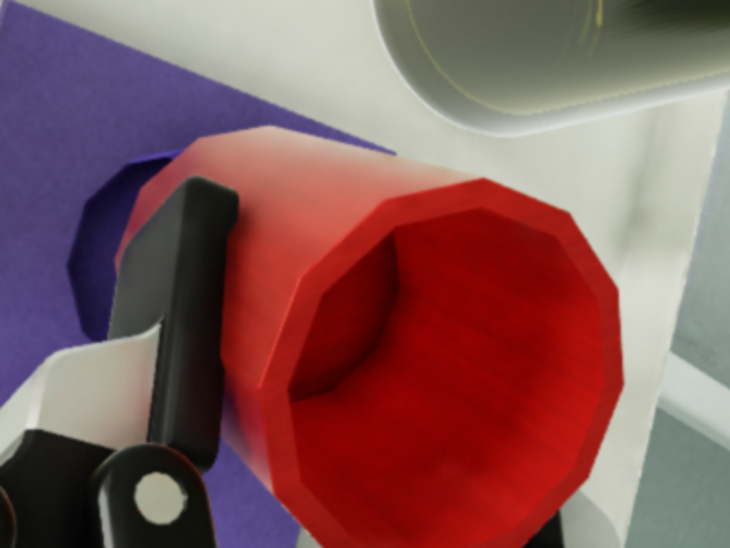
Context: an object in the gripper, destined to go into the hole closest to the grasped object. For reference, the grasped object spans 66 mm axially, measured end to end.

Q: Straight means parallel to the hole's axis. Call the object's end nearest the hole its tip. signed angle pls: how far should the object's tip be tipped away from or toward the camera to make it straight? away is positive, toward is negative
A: -3°
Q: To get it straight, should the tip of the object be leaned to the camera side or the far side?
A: Lean it 3° to the camera side.
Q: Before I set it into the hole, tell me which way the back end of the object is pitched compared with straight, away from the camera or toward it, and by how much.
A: Toward the camera by 3°
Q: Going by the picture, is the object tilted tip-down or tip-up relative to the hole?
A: tip-up
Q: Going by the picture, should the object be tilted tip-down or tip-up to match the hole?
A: tip-down
